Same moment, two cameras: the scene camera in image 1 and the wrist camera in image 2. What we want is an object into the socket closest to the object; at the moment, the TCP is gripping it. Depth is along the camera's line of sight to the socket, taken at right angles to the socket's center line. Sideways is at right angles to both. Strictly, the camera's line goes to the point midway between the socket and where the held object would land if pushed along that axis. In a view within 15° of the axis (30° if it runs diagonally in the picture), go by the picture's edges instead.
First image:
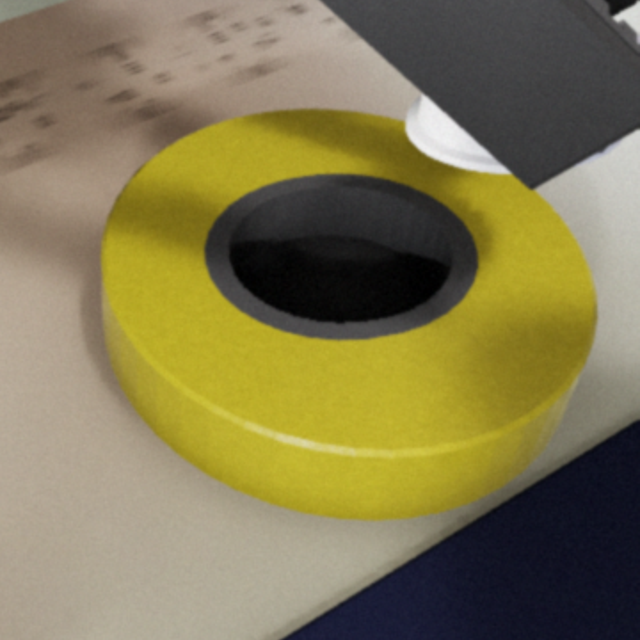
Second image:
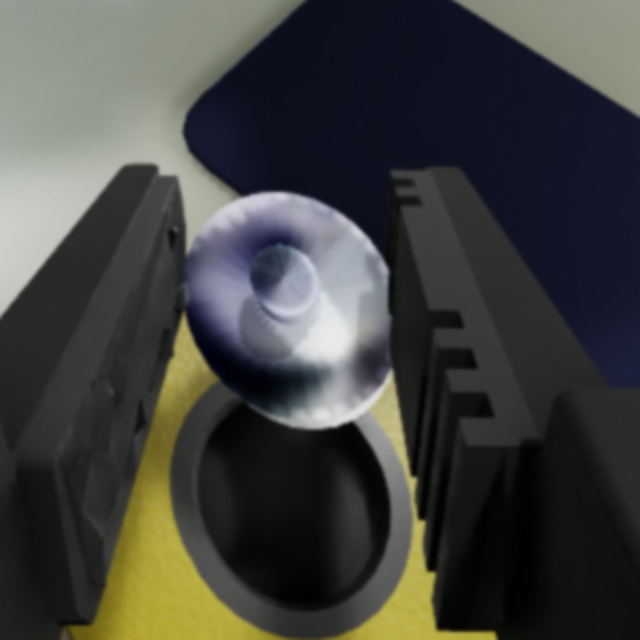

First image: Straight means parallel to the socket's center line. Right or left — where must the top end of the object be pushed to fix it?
It must be pushed to the right.
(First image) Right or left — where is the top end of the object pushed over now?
It is pushed over to the left.
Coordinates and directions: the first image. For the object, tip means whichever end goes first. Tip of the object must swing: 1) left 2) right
1
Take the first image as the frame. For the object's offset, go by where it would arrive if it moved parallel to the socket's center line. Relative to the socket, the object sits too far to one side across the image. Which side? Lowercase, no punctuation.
right
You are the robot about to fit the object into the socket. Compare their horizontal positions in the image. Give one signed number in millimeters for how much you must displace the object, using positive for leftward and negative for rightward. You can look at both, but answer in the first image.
+17 mm
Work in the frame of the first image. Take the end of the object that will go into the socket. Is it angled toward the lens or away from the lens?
Toward the lens
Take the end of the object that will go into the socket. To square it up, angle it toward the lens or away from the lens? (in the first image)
Away from the lens
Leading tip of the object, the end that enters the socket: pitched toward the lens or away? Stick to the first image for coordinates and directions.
Toward the lens
